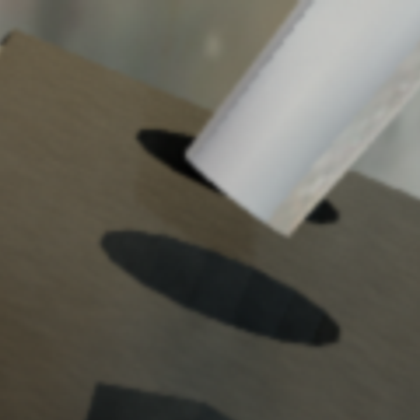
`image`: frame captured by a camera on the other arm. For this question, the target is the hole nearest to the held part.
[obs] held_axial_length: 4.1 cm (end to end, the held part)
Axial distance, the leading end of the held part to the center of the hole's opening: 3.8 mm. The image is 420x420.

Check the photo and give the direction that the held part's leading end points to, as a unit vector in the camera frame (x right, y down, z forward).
[-0.62, 0.70, 0.36]
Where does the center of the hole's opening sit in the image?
(221, 286)
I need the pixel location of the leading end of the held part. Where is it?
(235, 196)
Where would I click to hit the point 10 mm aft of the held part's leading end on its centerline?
(373, 27)
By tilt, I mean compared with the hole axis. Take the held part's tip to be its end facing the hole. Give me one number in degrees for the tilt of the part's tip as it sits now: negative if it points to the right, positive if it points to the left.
+16.2°
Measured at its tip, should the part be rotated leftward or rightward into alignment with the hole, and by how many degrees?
Rightward, 16.2°
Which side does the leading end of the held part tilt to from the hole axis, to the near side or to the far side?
Near side
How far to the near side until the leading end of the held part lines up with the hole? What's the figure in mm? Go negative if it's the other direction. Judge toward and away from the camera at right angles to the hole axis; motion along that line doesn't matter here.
1.8
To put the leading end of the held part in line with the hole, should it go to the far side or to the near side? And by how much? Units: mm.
Near side, 1.8 mm
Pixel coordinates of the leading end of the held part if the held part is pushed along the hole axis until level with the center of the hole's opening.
(204, 267)
